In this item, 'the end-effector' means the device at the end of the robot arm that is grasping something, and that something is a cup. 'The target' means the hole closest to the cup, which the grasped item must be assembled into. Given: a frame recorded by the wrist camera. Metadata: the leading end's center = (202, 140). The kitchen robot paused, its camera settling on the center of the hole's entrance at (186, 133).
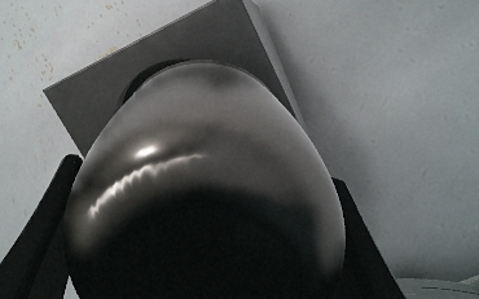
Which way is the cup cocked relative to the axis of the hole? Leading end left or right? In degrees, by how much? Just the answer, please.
6 degrees left

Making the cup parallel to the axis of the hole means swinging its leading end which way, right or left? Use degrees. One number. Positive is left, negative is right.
-6

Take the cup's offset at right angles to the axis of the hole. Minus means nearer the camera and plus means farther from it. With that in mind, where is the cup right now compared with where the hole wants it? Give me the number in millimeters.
-8 mm
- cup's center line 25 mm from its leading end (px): (202, 171)
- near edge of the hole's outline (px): (207, 62)
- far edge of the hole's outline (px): (167, 196)
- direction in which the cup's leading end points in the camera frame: [0.04, -0.30, 0.95]
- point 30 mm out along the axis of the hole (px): (175, 163)
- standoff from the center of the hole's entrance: 19 mm
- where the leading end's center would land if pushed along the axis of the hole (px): (206, 124)
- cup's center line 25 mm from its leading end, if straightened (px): (195, 169)
